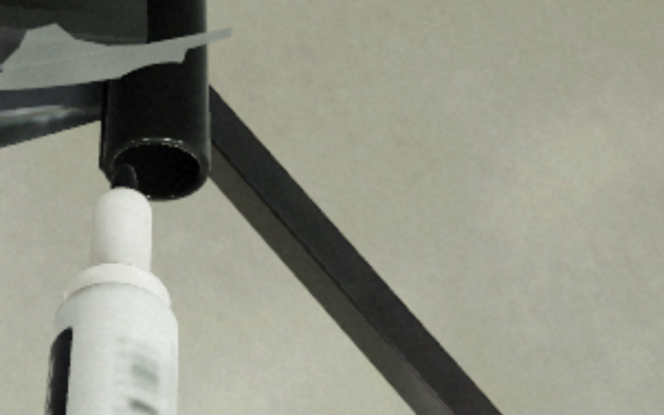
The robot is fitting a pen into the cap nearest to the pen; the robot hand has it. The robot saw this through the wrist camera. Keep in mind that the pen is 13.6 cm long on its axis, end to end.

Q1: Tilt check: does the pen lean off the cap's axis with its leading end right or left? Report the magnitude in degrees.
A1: 1 degree right
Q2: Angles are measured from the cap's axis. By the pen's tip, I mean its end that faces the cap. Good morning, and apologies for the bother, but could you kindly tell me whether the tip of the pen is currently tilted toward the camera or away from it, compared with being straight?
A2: Away
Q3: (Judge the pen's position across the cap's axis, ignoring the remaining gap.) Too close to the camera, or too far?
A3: Too close.
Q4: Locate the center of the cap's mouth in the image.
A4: (156, 172)
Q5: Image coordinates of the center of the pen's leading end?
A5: (125, 167)
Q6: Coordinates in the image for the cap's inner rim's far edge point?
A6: (154, 197)
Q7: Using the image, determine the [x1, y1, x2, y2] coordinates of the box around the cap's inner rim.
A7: [112, 145, 200, 197]
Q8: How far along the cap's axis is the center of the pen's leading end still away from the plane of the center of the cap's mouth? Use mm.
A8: 2.3 mm
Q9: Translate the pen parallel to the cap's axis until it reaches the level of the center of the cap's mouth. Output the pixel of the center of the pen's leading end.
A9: (125, 150)
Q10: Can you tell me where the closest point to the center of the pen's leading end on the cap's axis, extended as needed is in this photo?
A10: (155, 188)
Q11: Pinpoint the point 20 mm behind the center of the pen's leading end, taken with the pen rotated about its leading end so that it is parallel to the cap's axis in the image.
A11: (120, 310)
